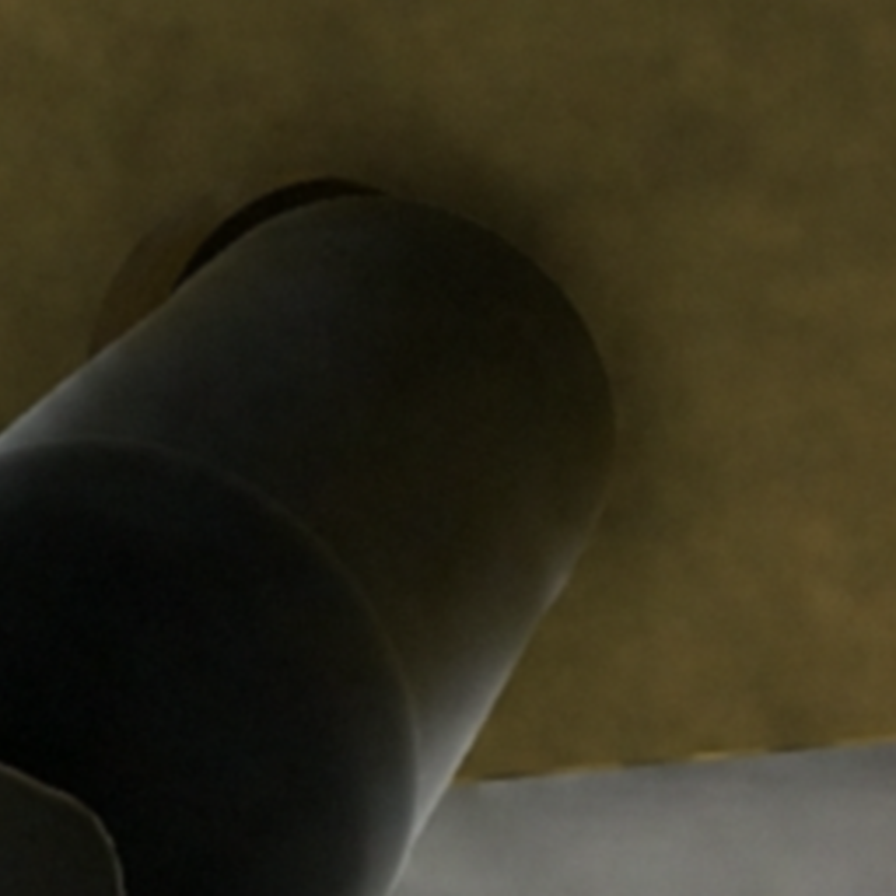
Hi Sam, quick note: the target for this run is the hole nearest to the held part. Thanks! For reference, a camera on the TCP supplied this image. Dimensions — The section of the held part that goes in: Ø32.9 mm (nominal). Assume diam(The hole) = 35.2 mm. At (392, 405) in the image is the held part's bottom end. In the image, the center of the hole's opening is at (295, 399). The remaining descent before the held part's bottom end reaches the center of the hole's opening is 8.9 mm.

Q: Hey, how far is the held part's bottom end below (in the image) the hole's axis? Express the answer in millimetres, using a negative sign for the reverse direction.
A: -1

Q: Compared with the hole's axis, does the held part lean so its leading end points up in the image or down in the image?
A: Up

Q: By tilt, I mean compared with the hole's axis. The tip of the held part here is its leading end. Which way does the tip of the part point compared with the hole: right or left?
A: Right
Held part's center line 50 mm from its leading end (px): (164, 674)
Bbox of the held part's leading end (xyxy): [184, 191, 618, 612]
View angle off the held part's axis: 23 degrees
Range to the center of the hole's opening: 20.8 cm
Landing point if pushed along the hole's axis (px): (419, 397)
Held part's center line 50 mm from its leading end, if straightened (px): (182, 466)
